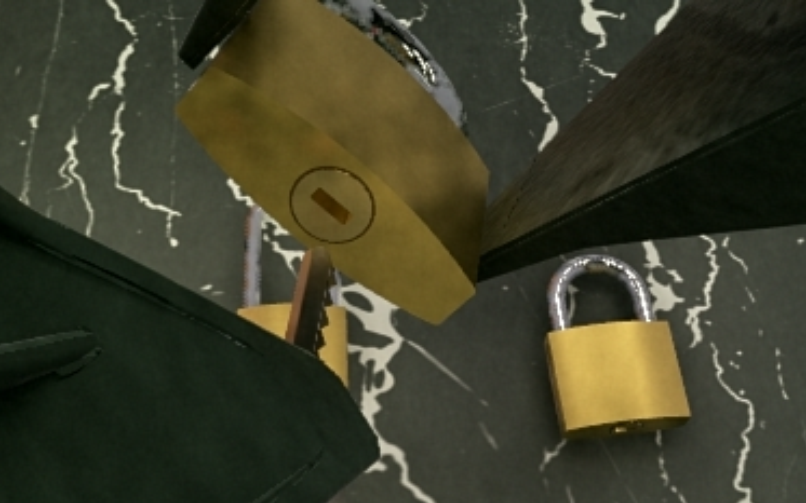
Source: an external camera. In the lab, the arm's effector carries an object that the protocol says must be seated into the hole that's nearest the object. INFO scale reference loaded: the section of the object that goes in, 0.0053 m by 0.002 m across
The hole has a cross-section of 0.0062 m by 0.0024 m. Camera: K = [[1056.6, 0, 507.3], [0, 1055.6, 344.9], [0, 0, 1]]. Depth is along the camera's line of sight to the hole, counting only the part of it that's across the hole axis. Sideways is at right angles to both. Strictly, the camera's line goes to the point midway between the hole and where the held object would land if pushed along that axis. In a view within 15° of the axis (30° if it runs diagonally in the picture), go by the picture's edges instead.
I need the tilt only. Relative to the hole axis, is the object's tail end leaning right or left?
right
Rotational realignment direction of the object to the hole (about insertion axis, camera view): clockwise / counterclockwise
counterclockwise
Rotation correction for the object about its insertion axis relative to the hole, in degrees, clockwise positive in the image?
-10
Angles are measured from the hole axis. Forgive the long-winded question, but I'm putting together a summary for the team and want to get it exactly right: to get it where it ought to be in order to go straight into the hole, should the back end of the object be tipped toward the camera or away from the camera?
Toward
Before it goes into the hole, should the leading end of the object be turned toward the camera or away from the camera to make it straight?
away
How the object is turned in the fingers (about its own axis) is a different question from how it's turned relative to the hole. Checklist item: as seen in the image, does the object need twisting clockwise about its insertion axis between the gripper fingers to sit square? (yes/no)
No
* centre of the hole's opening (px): (332, 206)
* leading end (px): (320, 250)
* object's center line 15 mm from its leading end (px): (303, 335)
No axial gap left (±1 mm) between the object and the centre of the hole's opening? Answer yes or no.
no
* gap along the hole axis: 11 mm
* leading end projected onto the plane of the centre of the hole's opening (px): (334, 209)
